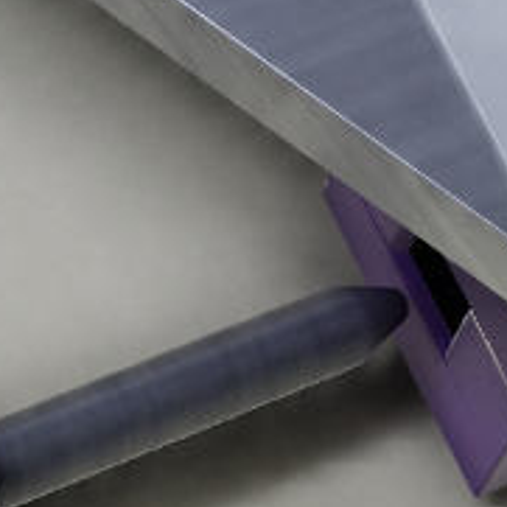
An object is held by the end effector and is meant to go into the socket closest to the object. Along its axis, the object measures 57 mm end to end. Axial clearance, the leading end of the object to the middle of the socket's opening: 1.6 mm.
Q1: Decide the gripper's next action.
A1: Move the object 0.7 mm toward the top of the picture and 1.9 mm nearer to the camera. Then guide it straight in.
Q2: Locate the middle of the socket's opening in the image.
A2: [432, 278]
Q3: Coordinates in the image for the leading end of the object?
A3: [403, 301]
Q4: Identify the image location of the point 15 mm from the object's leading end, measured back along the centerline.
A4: [178, 392]
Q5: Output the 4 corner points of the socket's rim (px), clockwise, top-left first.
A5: [420, 211], [466, 300], [444, 344], [400, 256]
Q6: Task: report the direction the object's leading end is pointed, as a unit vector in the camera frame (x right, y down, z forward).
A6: [0.85, -0.29, 0.44]
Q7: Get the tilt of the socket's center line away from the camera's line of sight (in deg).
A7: 69
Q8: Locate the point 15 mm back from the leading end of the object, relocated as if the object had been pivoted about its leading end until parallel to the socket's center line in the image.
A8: [176, 389]
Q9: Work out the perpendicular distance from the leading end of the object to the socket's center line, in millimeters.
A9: 2.0
